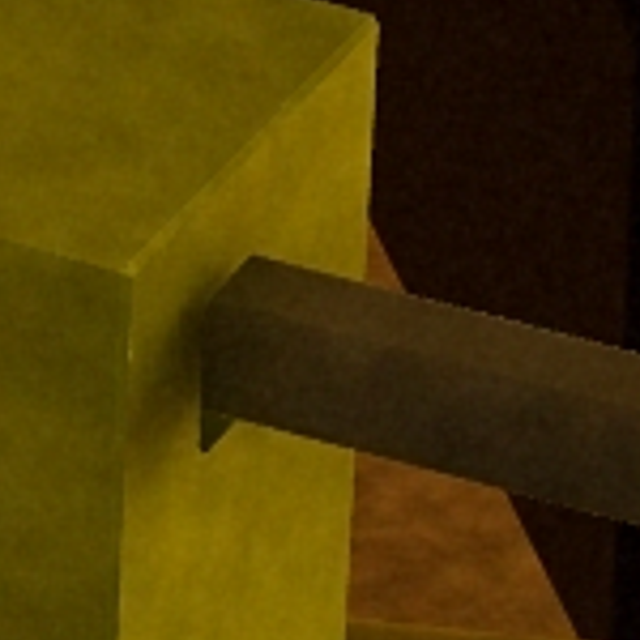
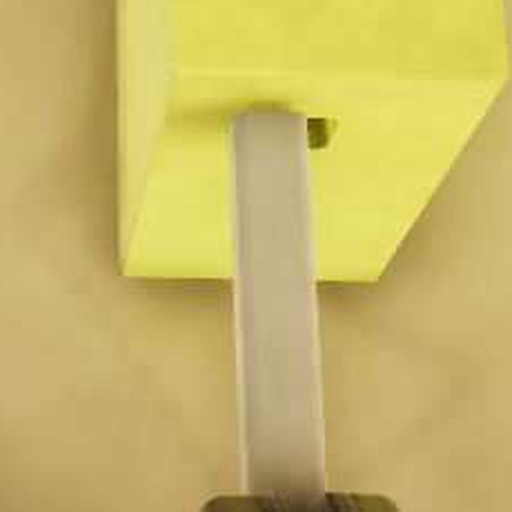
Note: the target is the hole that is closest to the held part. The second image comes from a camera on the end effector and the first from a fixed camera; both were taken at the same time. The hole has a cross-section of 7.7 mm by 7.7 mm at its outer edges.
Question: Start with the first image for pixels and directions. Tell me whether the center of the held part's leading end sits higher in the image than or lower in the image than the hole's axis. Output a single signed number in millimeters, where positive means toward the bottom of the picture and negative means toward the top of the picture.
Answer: -1.9
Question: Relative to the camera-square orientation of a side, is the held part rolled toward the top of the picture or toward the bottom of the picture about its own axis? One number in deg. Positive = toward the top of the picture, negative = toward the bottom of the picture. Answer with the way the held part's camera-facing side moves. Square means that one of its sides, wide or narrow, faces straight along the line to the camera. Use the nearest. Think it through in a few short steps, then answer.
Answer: Across its leading end, its midline runs from (229, 387) to (230, 277)
Square to the camera, that would run from (213, 395) to (246, 269)
So it's rolled about 35° toward the bottom of the picture
Answer: -35
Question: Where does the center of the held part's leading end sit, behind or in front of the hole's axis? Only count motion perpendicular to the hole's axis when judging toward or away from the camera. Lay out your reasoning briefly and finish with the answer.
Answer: The first image: leading end at (230, 332), hole at (231, 369)
The second image: leading end at (266, 127), hole at (294, 133)
Let g be the gap along the axis, d the offset away from the first image's camera, and s the offset downward in the first image
s ≈ -1.9 mm
In the first image it looks -0.6 mm out along the axis: 0.94 g + 0.35 d = -0.6
In the second image it looks -2.7 mm across the axis (right is positive): 0.71 d - 0.71 s = -2.7
Solving: g = 1.5 mm, d = -5.7 mm
Answer: in front
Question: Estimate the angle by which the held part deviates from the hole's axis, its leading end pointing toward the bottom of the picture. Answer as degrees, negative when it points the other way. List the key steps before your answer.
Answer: Leading end at (230, 332)
20 mm back along its center line: (570, 421)
If it were straight, that would be at (570, 430)
The difference has a component of 8.7 px toward the top of the picture
At about 18.9 px/mm, that's 8.7 / 18.9 = 0.5 mm
Its rear end leans asin(0.5 / 20) = 1° that way, so its leading end points toward the bottom of the picture
Answer: 1
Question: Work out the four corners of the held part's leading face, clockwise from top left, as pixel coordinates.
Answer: (258, 246), (257, 355), (201, 419), (201, 308)
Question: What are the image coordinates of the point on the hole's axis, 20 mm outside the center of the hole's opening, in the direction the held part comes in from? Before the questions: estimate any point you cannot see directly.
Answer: (567, 466)
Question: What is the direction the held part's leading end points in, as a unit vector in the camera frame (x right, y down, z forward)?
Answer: [-0.89, -0.25, 0.38]
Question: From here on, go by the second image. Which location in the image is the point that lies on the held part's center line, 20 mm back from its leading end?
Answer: (275, 323)
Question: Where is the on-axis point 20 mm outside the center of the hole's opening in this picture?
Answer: (303, 326)
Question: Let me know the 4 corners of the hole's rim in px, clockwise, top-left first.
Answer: (262, 116), (341, 118), (326, 149), (250, 147)
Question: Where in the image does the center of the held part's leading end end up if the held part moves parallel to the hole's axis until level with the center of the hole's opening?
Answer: (266, 113)
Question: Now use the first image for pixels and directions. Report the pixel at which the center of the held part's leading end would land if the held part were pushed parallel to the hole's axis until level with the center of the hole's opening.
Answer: (205, 325)
